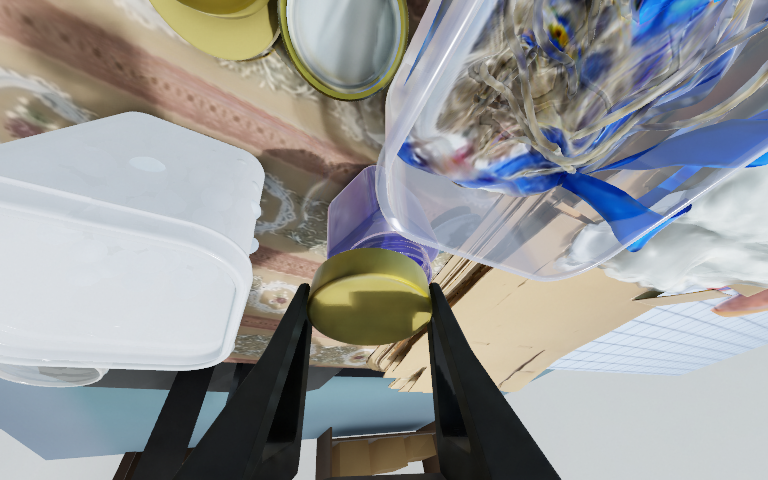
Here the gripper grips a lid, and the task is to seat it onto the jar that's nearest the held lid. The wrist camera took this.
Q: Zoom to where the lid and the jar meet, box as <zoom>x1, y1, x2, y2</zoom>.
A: <zoom>230, 130, 470, 370</zoom>
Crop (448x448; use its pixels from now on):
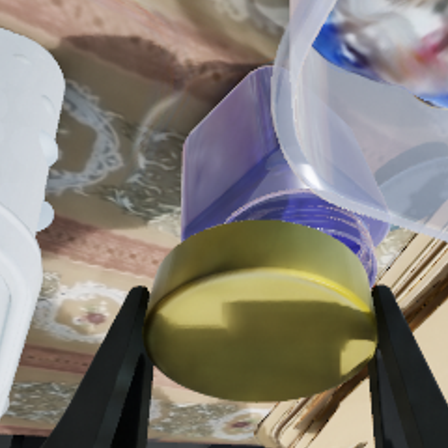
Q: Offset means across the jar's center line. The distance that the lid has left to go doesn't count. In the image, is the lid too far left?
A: Yes
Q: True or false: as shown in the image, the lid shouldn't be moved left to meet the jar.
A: True
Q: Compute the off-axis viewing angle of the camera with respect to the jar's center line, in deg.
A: 53 degrees
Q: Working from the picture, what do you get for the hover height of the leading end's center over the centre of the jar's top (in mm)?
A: 16.5 mm
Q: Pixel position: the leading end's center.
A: x=262, y=297
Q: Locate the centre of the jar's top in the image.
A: x=300, y=285
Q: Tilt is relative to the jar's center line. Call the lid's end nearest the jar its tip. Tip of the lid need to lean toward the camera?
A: Yes
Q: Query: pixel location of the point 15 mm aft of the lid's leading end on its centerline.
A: x=261, y=346
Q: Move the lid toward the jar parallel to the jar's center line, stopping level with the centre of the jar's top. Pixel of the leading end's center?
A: x=256, y=251
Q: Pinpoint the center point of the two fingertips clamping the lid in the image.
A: x=262, y=293
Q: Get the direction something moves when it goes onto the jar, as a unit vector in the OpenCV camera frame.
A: [-0.15, -0.67, 0.73]
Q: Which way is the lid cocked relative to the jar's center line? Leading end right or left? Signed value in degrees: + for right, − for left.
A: 7
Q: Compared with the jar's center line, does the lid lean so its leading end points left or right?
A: right
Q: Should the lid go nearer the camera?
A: No
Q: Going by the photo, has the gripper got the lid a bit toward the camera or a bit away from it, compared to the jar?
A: A bit toward the camera, 19.7 mm.
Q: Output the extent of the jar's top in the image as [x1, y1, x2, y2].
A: [220, 229, 377, 330]
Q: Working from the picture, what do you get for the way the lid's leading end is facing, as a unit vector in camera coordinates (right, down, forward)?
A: [-0.03, -0.65, 0.76]
